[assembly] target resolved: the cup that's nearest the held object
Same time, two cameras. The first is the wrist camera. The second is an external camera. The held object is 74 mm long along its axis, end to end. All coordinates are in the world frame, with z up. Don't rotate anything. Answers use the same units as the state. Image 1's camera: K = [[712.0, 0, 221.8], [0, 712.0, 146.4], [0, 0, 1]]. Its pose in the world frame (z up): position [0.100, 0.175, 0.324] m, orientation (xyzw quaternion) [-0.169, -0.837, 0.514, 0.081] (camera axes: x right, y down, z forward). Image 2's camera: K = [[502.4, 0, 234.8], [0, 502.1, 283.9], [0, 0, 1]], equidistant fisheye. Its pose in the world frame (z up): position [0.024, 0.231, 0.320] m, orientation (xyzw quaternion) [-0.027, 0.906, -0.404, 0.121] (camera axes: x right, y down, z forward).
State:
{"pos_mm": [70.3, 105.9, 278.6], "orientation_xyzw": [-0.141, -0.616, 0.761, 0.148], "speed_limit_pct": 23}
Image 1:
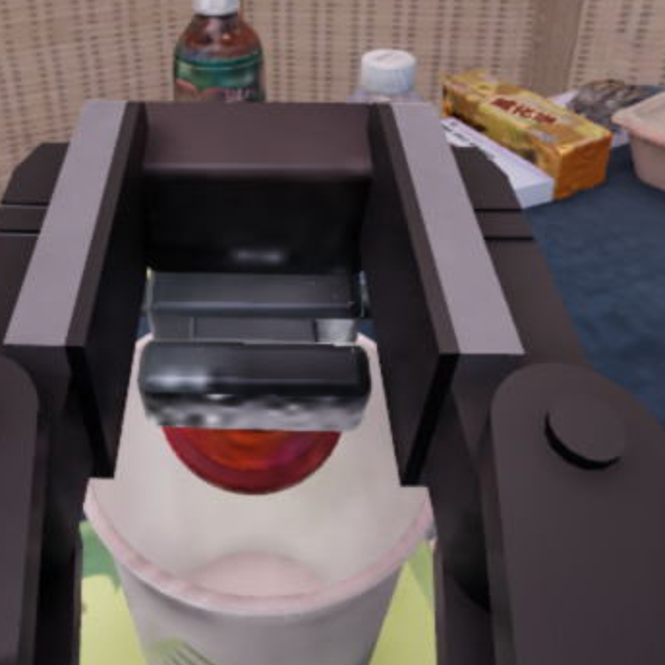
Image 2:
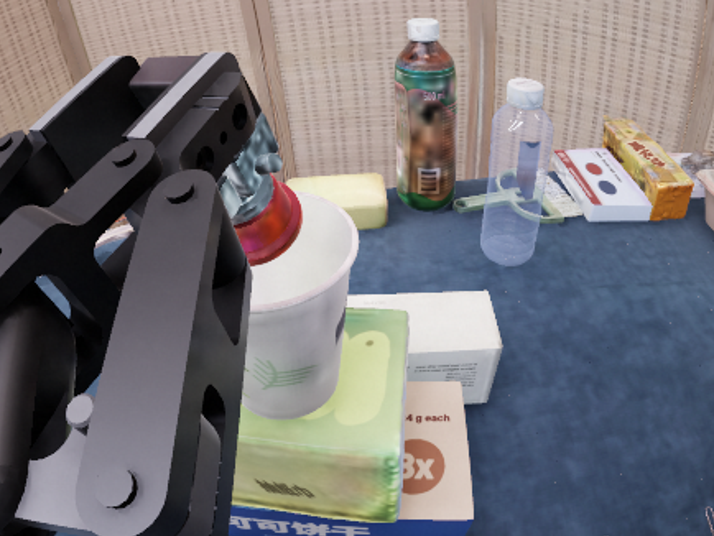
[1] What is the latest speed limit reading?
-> 23%
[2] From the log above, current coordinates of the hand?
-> [70.3, 105.9, 278.6]
